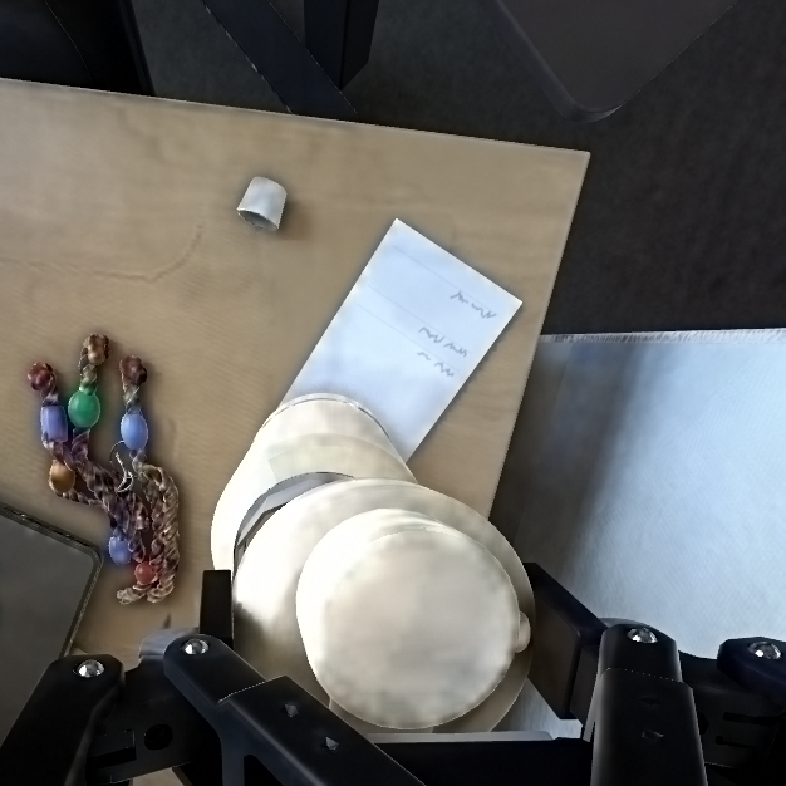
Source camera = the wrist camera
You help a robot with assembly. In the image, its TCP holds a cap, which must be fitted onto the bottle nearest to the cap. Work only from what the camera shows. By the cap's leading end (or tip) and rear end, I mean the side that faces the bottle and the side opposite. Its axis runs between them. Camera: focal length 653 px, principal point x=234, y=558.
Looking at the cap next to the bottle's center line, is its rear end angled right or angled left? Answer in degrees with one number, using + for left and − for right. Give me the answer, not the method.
-7

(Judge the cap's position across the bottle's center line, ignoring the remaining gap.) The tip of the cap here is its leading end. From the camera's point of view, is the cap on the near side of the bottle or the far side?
The near side.

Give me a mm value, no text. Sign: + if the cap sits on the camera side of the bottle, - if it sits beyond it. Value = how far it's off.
11

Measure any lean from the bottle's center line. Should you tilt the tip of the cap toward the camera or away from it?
toward

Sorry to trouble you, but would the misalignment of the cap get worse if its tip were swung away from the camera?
Yes

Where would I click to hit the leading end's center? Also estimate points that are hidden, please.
x=364, y=610

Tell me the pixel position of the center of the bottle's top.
x=320, y=582

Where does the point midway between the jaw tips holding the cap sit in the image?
x=361, y=589

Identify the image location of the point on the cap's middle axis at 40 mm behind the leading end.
x=401, y=668

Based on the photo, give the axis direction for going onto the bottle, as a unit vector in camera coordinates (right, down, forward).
[0.12, -0.31, 0.94]

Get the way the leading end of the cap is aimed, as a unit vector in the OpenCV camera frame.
[0.01, -0.22, 0.98]

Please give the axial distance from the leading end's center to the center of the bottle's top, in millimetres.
53 mm

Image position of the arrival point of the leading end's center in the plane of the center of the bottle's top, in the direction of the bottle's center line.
x=353, y=549
